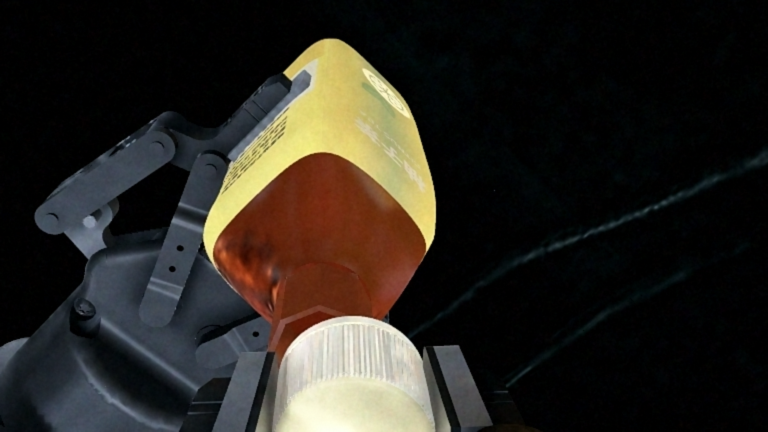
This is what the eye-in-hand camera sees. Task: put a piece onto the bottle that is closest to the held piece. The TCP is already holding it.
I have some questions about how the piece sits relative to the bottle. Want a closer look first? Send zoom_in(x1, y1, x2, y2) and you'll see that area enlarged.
zoom_in(200, 142, 490, 432)
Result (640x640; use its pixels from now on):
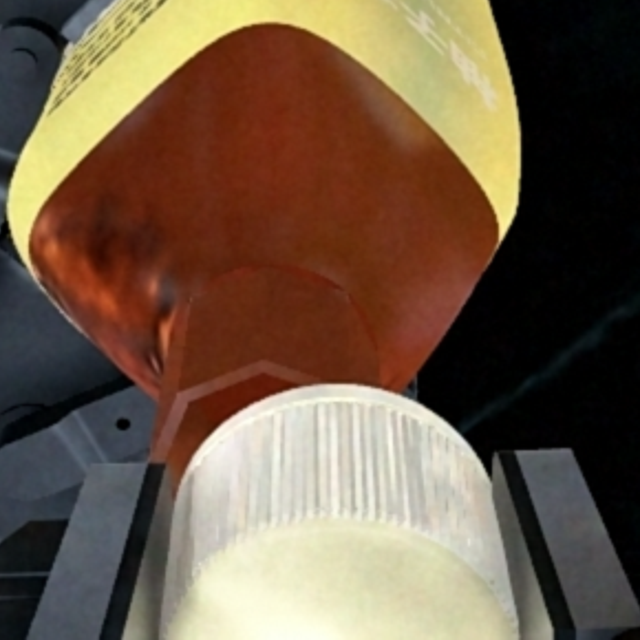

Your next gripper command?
Tilt the piece's rear end 7° away from the camera, pivoting on its leading end. Move the piece 7.0 mm left and 3.7 mm away from the camera. Then slide it straight on.
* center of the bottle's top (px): [267, 464]
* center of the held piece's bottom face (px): [338, 530]
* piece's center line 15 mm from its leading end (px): [340, 615]
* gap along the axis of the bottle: 17.0 mm
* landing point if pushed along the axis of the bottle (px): [335, 432]
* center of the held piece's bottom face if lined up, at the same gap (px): [264, 564]
